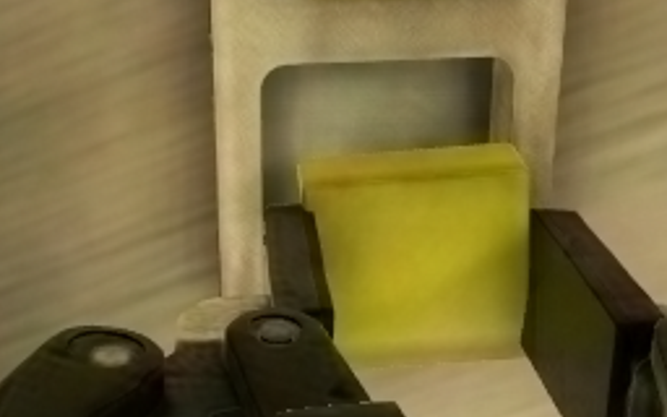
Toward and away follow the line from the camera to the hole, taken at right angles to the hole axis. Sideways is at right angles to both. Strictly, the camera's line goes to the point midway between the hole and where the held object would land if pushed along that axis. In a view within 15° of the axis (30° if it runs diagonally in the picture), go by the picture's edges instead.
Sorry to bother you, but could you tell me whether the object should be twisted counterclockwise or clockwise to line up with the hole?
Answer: Clockwise

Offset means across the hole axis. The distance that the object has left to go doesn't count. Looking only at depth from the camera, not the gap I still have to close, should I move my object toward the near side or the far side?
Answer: Toward the near side.

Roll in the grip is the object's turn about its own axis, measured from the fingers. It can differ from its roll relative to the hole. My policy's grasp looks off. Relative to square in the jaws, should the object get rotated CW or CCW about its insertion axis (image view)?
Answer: CW

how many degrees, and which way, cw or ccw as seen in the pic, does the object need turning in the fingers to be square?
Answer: 6° cw
